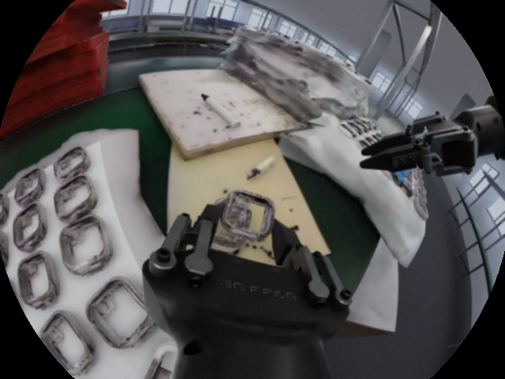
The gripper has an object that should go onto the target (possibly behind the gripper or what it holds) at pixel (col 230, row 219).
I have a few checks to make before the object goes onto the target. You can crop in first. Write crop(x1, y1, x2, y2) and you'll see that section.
crop(160, 150, 300, 290)
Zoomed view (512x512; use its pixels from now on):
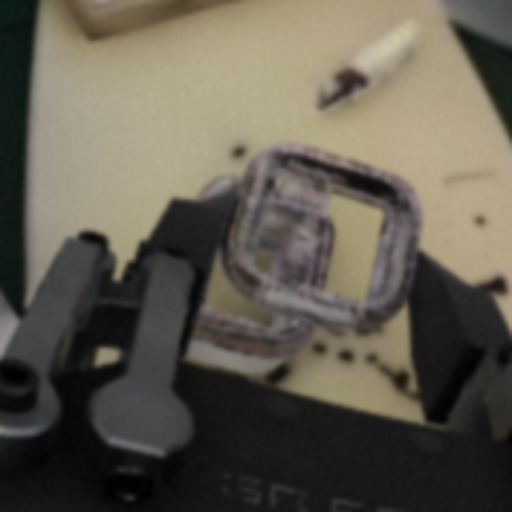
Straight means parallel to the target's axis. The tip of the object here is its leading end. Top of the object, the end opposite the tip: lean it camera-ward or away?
Away
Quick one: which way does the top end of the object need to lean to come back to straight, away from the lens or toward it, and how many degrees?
Away from the lens, 11.0°
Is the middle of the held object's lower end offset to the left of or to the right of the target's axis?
Right
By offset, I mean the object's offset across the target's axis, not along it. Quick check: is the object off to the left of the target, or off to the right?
It's off to the right.
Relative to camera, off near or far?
Far
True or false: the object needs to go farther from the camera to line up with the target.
False
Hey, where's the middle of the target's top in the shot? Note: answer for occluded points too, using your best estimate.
(256, 252)
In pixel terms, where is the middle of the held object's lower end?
(320, 241)
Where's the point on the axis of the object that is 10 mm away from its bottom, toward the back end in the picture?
(329, 228)
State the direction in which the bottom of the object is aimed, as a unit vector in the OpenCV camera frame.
[-0.25, 0.47, 0.85]
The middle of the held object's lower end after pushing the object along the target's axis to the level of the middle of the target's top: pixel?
(311, 258)
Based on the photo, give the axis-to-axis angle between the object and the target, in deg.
11.0°
